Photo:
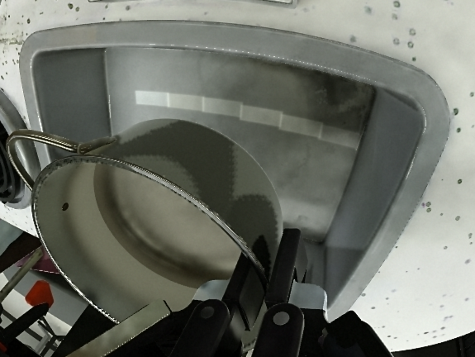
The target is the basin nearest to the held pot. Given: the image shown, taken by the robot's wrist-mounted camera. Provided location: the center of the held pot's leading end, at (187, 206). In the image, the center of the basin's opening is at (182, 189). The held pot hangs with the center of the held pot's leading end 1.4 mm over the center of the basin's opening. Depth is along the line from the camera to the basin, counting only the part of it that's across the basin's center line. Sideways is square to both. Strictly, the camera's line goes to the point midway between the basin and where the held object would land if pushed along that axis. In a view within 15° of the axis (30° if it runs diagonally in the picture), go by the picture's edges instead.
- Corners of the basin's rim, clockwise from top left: (27, 51), (434, 106), (323, 317), (70, 231)
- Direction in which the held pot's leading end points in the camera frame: [0.38, -0.59, 0.71]
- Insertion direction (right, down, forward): [0.37, -0.59, 0.72]
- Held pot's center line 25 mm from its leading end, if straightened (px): (169, 233)
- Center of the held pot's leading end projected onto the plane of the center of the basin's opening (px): (188, 205)
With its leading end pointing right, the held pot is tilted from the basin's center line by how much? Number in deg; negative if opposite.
0.5
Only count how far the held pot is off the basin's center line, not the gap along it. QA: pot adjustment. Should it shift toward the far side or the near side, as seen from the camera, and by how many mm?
Near side, 7 mm
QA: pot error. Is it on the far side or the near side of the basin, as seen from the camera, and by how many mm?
Far side, 7 mm
